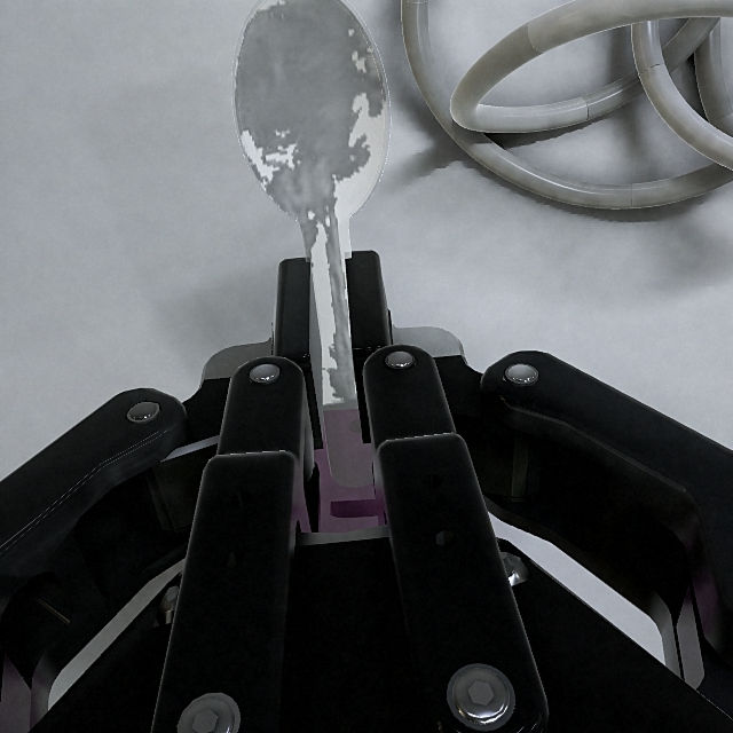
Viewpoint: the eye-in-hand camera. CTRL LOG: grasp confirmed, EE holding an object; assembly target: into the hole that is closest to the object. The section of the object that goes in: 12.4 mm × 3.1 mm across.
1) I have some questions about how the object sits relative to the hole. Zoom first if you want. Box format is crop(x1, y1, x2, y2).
crop(260, 380, 490, 610)
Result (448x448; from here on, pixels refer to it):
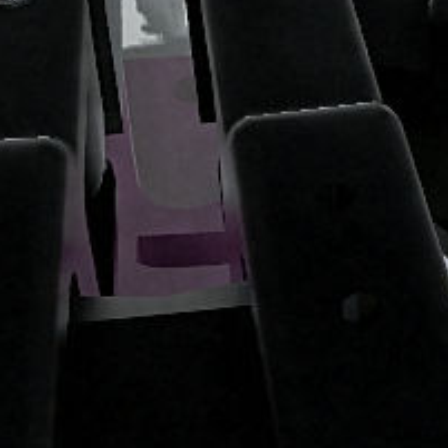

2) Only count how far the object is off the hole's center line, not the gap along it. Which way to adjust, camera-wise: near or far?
Near.
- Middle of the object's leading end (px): [186, 203]
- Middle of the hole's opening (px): [192, 249]
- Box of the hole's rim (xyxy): [136, 230, 249, 267]
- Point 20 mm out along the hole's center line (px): [180, 144]
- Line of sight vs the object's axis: 42 degrees
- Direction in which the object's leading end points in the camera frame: [0.07, 0.78, 0.62]
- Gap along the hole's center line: 7 mm
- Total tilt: 1 degree
